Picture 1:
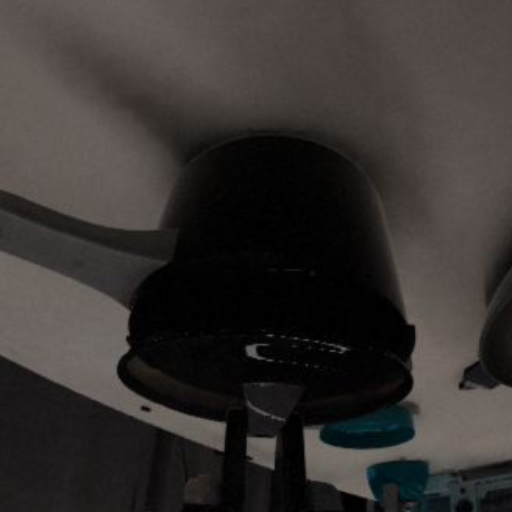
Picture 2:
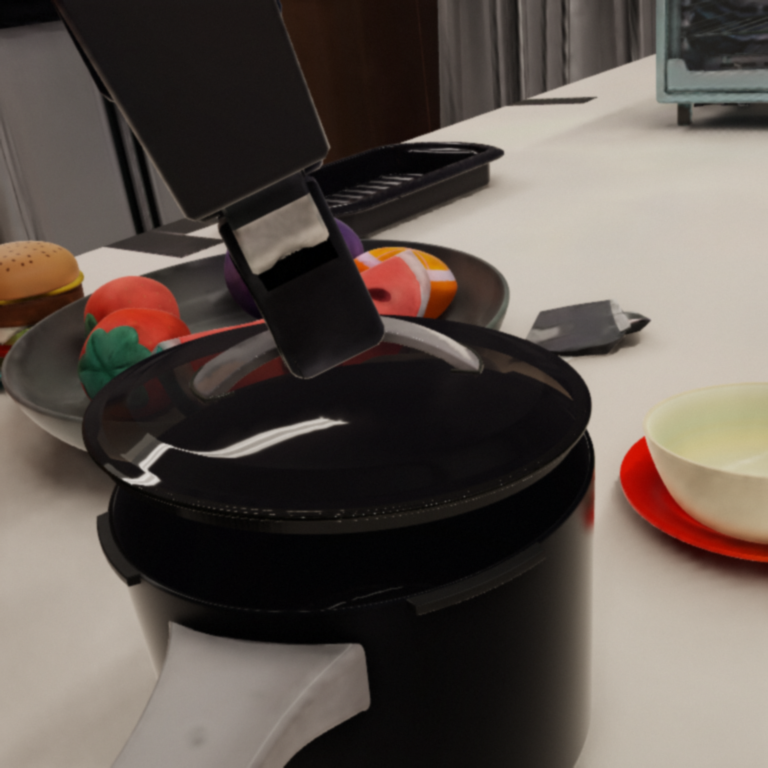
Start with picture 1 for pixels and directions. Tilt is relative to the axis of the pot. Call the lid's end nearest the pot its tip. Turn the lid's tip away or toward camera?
away
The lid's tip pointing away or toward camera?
toward
